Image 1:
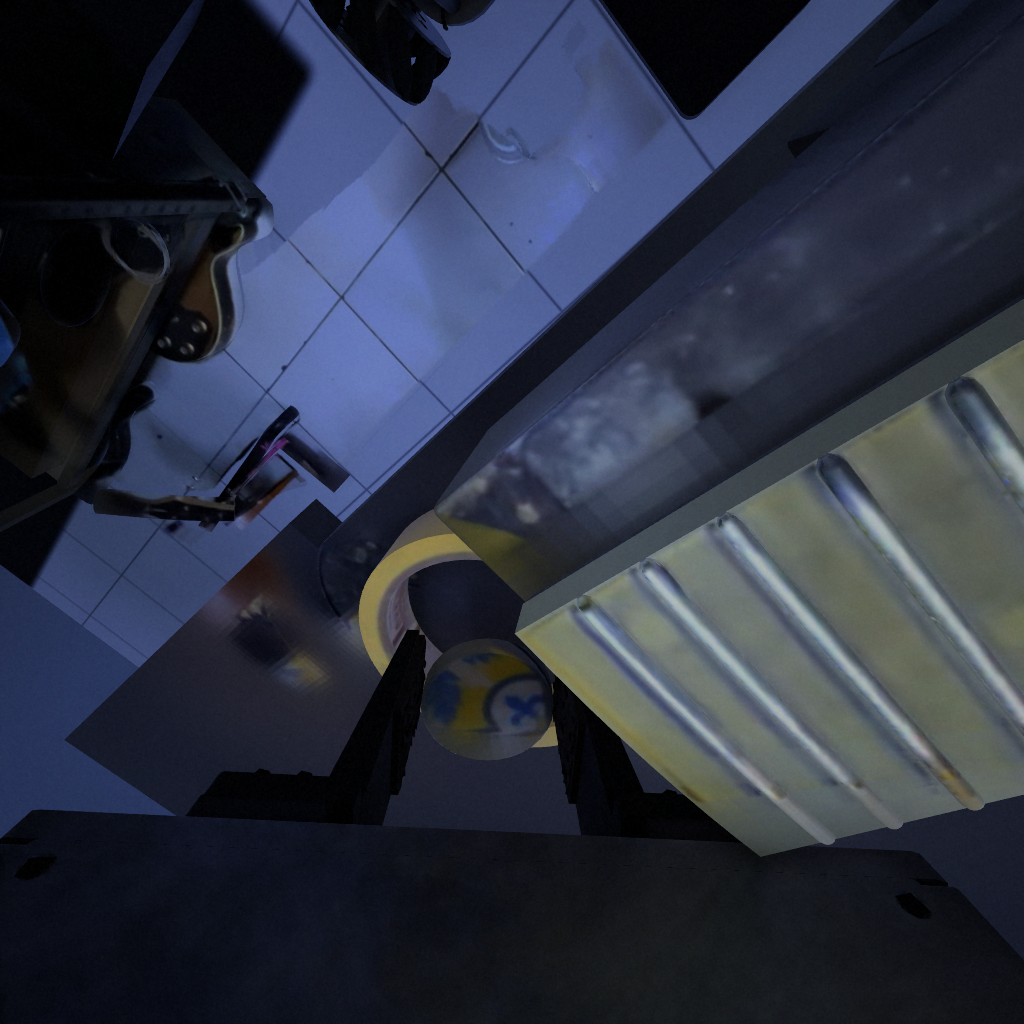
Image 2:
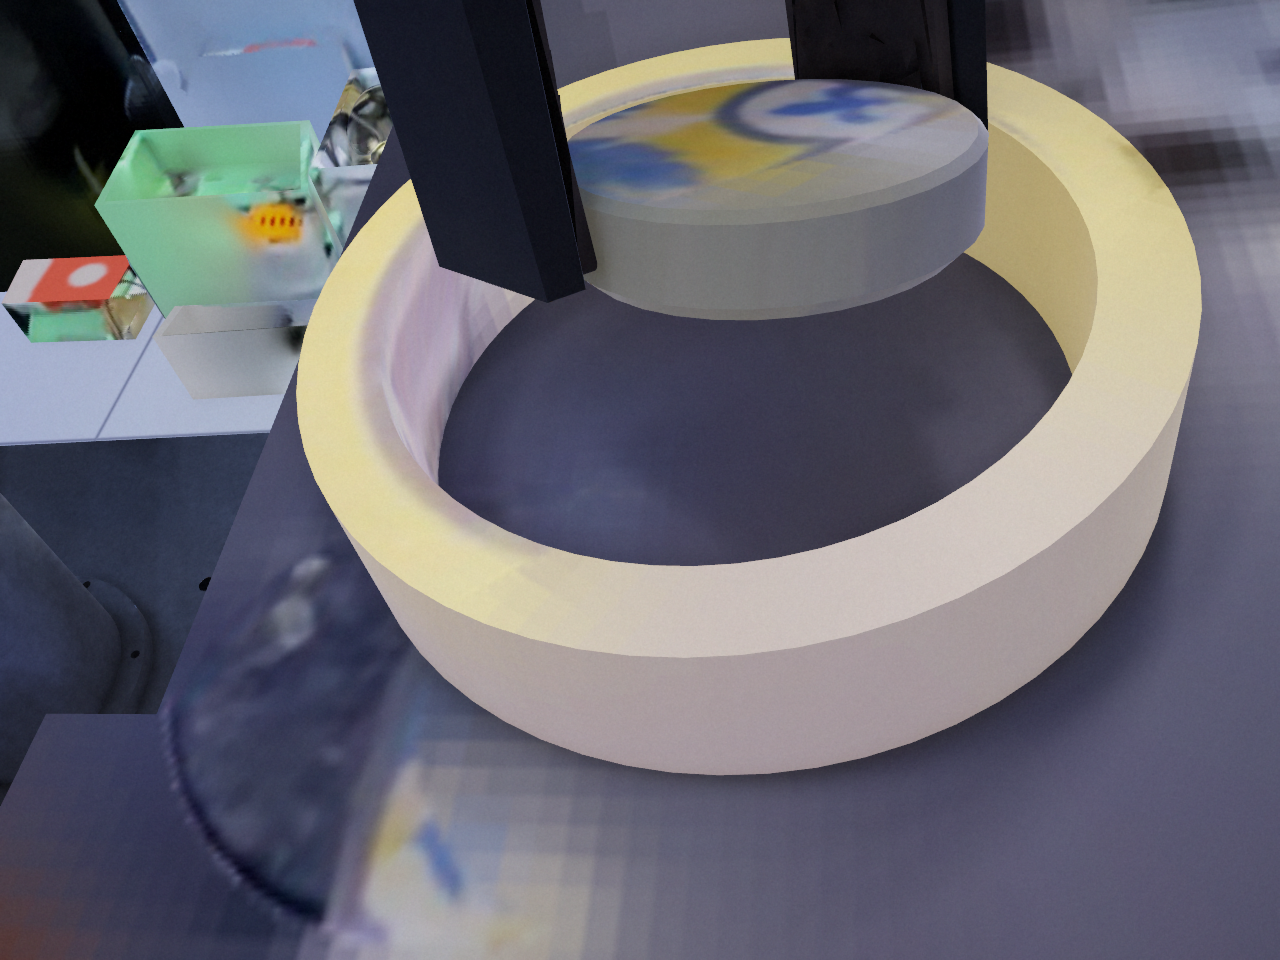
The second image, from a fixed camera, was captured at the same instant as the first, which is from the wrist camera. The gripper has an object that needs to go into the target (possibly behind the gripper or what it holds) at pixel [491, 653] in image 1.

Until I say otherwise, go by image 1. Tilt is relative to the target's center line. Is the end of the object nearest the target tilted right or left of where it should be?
left

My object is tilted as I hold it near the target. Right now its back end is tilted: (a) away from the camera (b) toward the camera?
b

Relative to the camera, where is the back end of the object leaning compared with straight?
Toward the camera

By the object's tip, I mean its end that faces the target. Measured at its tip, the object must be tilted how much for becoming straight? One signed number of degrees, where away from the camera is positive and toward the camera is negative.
-14°

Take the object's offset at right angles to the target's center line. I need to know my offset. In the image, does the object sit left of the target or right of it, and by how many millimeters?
Right of it, 3 mm

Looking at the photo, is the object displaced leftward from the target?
No

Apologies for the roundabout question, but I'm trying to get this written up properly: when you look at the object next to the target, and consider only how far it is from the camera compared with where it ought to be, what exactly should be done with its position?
Move it closer to the camera

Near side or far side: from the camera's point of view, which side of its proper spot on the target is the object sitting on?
Far side

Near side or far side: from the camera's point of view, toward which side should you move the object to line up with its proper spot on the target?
Near side
